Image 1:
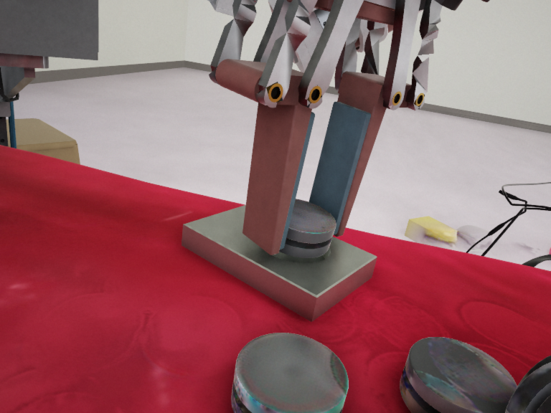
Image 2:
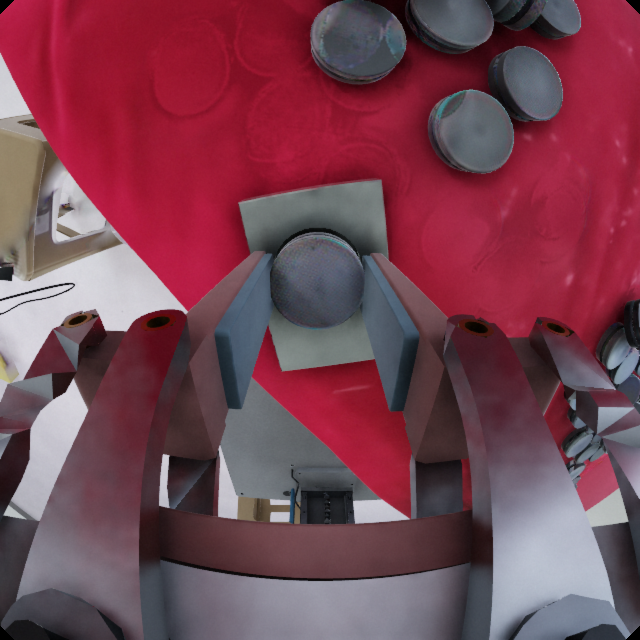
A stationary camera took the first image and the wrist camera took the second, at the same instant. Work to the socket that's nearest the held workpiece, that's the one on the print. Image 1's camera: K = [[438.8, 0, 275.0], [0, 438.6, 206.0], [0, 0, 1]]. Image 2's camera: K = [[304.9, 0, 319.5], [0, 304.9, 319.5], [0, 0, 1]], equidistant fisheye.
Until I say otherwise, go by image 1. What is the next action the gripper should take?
Tilt the held workpiece's rear end 5 deg left and 3 deg to the far side, pivoting on its leading end. Then push it straight in.
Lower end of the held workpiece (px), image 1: (294, 238)
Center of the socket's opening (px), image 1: (294, 244)
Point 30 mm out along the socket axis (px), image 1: (305, 184)
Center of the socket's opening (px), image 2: (317, 271)
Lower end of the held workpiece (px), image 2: (317, 275)
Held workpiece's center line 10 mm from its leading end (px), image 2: (317, 283)
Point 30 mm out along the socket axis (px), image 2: (318, 306)
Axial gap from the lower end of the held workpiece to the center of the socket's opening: 0.0029 m
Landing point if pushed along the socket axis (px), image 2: (317, 272)
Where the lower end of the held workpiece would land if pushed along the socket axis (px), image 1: (293, 243)
